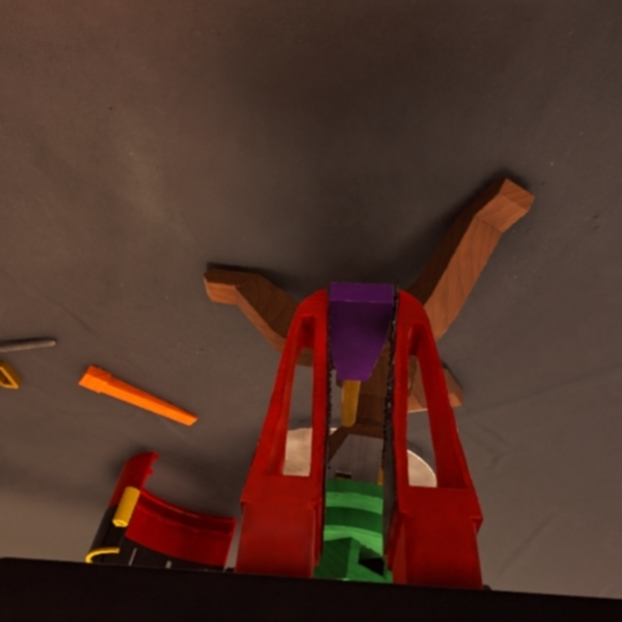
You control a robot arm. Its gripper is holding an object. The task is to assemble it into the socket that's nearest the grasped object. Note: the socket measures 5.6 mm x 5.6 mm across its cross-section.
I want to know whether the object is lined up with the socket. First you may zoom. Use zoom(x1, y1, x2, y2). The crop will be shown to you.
zoom(250, 340, 430, 520)
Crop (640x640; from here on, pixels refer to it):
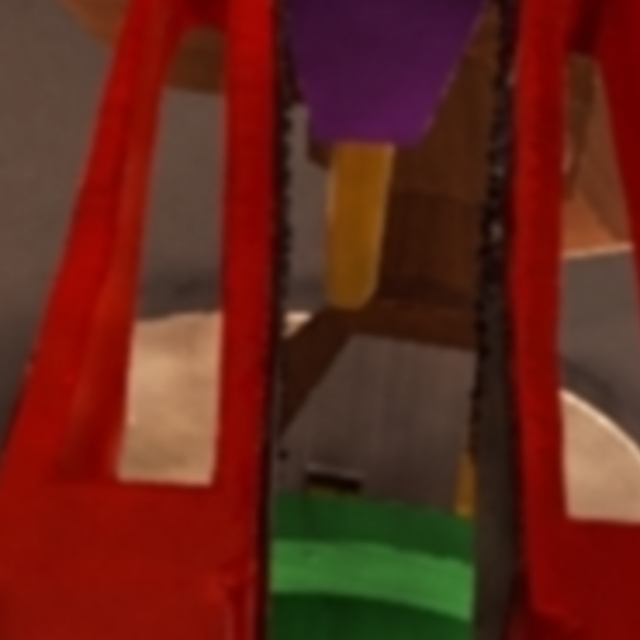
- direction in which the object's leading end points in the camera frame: [0.00, 0.58, 0.81]
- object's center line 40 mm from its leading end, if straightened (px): [363, 51]
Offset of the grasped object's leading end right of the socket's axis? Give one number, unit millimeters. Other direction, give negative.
+0.2
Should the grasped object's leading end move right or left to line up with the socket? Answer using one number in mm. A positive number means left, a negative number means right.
+0.2
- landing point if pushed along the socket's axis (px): [337, 428]
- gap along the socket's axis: 30.9 mm
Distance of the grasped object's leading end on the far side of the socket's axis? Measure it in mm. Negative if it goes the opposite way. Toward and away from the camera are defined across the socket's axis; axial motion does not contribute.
+8.0
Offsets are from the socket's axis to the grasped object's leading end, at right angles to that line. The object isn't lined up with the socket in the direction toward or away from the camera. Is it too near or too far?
Too far
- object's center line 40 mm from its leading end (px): [370, 78]
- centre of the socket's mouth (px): [331, 497]
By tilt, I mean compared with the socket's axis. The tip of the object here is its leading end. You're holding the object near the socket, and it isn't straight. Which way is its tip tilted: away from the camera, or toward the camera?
away
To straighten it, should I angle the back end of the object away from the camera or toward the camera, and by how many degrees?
Away from the camera, 3.8 degrees
